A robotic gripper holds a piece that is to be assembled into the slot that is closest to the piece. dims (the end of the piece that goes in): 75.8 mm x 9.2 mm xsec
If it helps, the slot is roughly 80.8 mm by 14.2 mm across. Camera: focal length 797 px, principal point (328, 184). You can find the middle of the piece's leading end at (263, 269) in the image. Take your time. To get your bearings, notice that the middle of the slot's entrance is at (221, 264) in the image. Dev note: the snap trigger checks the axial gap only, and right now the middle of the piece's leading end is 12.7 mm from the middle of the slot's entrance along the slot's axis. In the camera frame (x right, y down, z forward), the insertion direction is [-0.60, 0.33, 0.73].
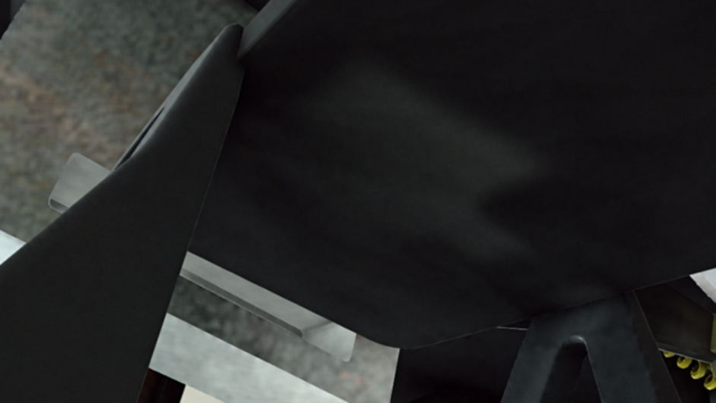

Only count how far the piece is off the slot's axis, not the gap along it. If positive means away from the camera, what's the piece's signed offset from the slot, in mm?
+0.8 mm
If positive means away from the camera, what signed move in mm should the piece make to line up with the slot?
-0.8 mm
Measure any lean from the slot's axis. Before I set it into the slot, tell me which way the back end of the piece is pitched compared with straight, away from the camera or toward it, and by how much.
Toward the camera by 5.4°
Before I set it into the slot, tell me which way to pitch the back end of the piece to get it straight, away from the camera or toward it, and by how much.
Away from the camera by 5.4°
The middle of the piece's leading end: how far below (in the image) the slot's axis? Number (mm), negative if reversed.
5.1
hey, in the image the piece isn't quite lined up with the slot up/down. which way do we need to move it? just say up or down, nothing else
up
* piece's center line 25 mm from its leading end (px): (323, 237)
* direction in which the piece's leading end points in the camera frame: [-0.52, 0.33, 0.79]
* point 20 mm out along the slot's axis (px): (269, 239)
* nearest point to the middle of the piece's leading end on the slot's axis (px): (250, 248)
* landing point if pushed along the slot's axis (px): (233, 283)
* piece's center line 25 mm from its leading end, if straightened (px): (333, 235)
